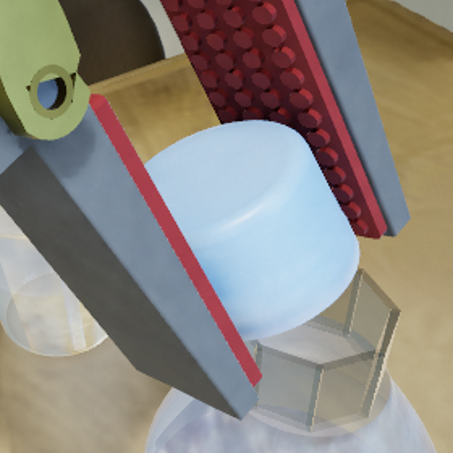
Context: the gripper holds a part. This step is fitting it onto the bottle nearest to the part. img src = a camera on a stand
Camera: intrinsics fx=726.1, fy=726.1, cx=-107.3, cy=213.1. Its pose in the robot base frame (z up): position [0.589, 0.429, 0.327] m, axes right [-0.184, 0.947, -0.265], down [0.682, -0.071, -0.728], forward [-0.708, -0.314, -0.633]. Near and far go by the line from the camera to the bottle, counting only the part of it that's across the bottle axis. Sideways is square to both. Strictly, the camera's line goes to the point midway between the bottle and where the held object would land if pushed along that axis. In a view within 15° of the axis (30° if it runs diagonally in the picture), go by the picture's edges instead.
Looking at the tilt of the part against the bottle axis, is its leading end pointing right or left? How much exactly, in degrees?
Right, 24°
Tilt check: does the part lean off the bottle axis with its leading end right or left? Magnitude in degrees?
Right, 24°
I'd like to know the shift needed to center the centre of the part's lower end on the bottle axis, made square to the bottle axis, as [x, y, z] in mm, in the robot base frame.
[-0.1, 9.1, 0.0]
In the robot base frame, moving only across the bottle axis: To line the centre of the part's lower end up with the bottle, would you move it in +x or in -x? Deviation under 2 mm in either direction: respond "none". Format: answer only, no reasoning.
none
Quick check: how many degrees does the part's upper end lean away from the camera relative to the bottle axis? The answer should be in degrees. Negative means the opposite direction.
3
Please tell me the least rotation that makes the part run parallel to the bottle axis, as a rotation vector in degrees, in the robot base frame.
[-23, 9, 0]
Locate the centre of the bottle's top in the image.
[310, 308]
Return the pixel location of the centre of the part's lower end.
[255, 275]
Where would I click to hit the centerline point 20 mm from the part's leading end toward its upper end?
[206, 187]
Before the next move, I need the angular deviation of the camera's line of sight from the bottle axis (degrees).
41°
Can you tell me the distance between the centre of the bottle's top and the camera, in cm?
14.8 cm
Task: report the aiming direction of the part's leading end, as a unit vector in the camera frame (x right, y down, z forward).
[0.58, 0.74, 0.35]
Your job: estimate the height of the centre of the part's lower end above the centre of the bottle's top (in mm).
9 mm
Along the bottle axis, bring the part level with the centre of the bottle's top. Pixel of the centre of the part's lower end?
[253, 310]
